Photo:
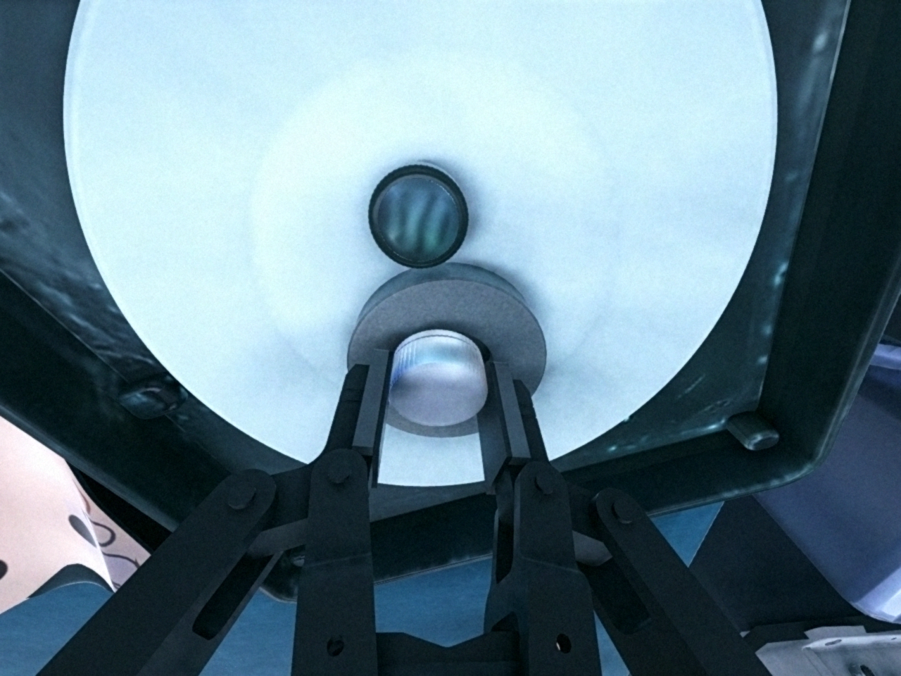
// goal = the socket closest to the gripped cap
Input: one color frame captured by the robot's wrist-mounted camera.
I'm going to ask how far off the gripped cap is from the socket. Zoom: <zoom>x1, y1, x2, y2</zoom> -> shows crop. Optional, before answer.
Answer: <zoom>310, 260, 530, 480</zoom>
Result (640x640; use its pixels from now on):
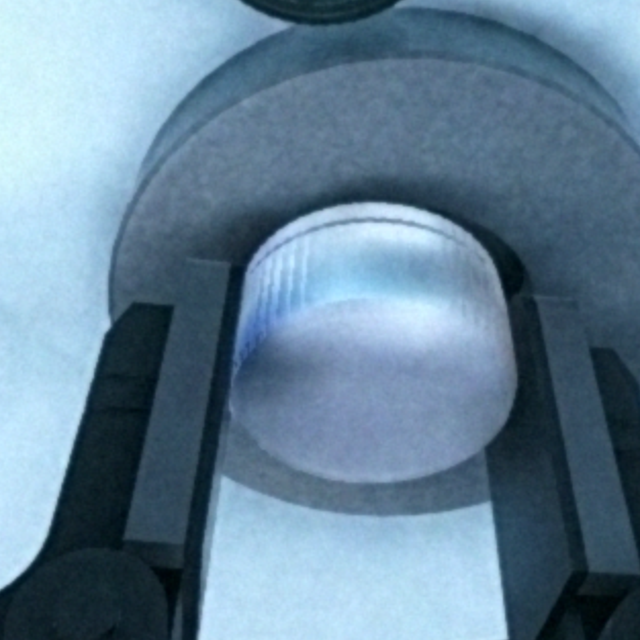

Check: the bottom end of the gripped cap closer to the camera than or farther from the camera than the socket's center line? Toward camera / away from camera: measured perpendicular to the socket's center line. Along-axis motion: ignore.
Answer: Closer

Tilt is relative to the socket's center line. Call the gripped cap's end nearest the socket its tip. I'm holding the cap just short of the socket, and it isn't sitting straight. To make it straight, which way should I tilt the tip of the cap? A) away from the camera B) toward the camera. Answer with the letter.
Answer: A

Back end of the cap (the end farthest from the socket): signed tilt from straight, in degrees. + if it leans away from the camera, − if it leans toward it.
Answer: 10°

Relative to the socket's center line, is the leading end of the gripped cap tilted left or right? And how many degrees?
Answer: 2 deg right

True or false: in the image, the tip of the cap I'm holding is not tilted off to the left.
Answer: True
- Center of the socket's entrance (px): (402, 322)
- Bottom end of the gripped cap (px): (372, 298)
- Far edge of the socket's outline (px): (408, 421)
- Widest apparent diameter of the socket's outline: 270 px
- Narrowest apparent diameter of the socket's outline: 213 px
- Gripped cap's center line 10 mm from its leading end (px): (372, 359)
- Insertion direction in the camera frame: [-0.06, -0.54, 0.84]
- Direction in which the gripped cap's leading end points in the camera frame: [-0.03, -0.67, 0.74]
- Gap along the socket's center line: 3.0 mm
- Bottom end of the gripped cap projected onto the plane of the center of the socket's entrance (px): (371, 284)
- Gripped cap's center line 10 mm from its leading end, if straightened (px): (374, 349)
